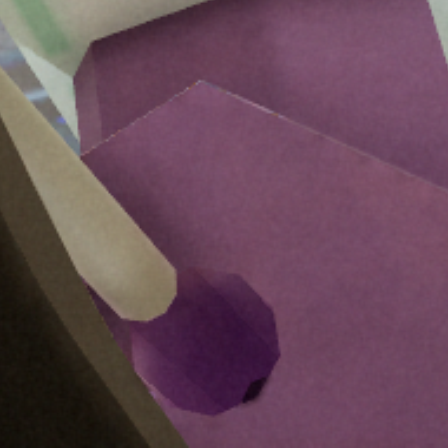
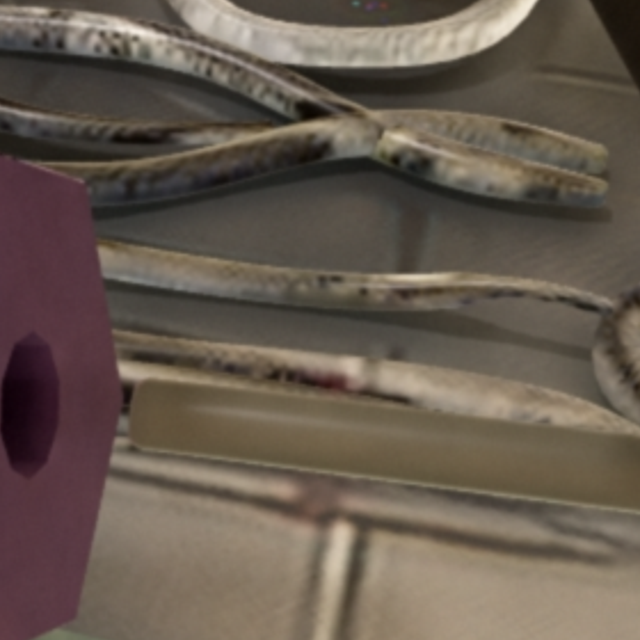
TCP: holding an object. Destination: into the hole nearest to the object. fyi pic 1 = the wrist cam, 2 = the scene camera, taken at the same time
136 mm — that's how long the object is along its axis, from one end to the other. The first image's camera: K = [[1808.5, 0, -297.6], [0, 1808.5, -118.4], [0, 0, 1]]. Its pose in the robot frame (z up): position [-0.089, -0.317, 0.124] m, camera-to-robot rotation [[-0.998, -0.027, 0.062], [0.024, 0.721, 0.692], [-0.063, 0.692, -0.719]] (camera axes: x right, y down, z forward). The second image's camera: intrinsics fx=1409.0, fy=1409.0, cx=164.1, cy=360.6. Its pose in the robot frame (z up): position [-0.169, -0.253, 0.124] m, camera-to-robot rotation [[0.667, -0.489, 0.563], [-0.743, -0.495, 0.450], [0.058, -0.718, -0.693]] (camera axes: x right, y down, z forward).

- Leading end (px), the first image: x=146, y=291
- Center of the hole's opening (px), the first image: x=203, y=339
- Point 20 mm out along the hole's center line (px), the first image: x=118, y=257
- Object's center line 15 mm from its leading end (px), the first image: x=55, y=191
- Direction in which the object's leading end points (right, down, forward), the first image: [0.55, 0.58, 0.60]
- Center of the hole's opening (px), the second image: x=31, y=405
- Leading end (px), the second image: x=134, y=411
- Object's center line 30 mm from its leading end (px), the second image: x=544, y=462
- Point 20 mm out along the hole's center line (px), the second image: x=294, y=415
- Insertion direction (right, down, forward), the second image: [-0.95, -0.03, 0.31]
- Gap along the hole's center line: 7 mm
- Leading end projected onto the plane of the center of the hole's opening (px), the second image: x=44, y=408
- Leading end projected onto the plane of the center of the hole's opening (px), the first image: x=175, y=319
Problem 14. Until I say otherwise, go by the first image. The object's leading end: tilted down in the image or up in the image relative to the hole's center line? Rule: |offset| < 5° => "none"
Down
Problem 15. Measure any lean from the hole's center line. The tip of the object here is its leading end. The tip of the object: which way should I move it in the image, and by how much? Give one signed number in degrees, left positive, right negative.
5°
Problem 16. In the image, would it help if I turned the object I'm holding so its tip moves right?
No
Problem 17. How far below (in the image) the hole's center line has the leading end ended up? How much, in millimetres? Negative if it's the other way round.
-2
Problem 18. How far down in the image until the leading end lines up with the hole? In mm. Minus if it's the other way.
2
